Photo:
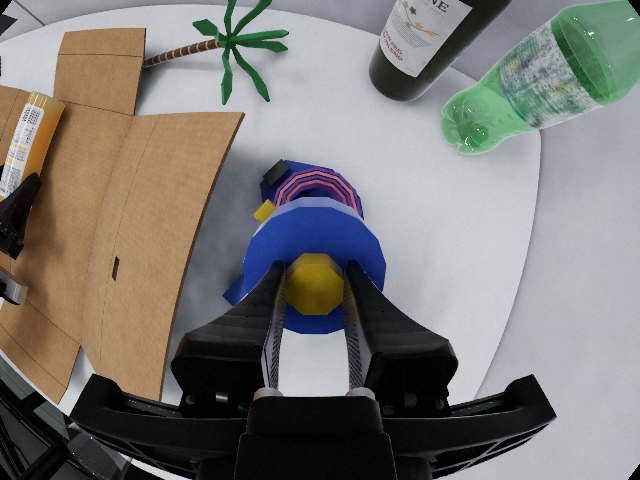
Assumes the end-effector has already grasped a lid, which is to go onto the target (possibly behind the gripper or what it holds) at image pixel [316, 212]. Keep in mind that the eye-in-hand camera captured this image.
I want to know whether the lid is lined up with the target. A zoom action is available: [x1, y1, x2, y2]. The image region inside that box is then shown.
[180, 80, 460, 360]
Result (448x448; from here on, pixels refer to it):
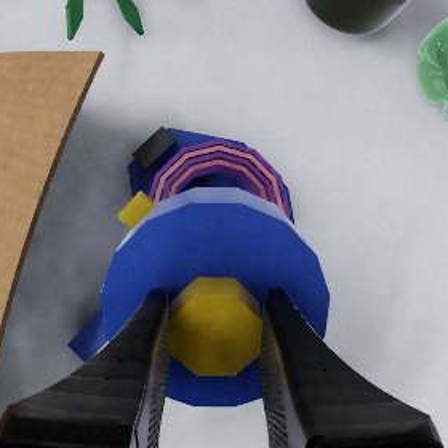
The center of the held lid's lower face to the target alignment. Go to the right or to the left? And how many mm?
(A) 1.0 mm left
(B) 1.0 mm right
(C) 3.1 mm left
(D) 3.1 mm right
D
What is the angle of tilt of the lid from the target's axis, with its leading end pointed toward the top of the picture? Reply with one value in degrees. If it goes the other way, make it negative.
+17
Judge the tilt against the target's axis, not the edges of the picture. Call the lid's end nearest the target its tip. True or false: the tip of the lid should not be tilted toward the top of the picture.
True
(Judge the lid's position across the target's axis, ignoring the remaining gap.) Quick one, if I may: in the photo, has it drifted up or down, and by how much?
Down, 28.2 mm
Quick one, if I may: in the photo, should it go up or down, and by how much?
Up, 28.2 mm
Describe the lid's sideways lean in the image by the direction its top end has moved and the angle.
Left, 3°
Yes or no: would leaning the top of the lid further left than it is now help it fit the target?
no
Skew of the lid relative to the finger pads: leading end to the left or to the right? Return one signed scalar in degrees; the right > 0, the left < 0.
0
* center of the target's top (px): (218, 211)
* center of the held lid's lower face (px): (215, 284)
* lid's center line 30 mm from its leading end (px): (215, 322)
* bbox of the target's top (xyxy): [146, 140, 289, 283]
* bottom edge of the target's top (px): (218, 284)
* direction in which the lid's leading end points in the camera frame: [-0.02, -0.32, 0.95]
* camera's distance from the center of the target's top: 18.4 cm
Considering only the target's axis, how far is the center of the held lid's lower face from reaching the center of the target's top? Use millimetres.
Can't tell exactly from nearly end-on: about 16 to 36 mm. A look from the side would settle it.
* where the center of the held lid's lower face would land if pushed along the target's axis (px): (211, 277)
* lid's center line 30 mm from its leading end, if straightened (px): (221, 294)
